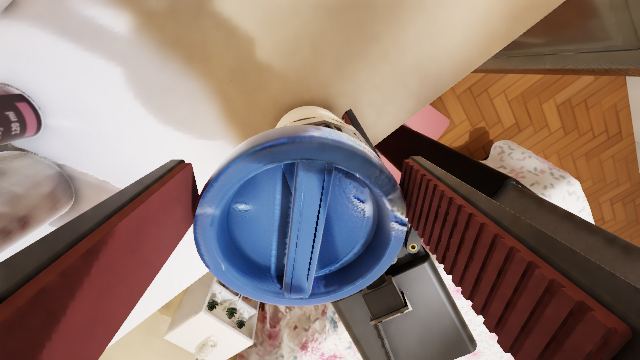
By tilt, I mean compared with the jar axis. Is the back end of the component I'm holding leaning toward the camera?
No.
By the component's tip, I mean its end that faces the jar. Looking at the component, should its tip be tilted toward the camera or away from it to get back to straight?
away
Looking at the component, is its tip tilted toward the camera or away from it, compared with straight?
toward
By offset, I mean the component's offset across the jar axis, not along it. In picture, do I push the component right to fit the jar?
Yes
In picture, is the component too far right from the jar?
No
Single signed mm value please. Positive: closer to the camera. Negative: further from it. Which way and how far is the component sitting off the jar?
2
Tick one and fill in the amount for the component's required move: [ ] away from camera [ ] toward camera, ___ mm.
Away from camera, 2 mm
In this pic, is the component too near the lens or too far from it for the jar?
Too near
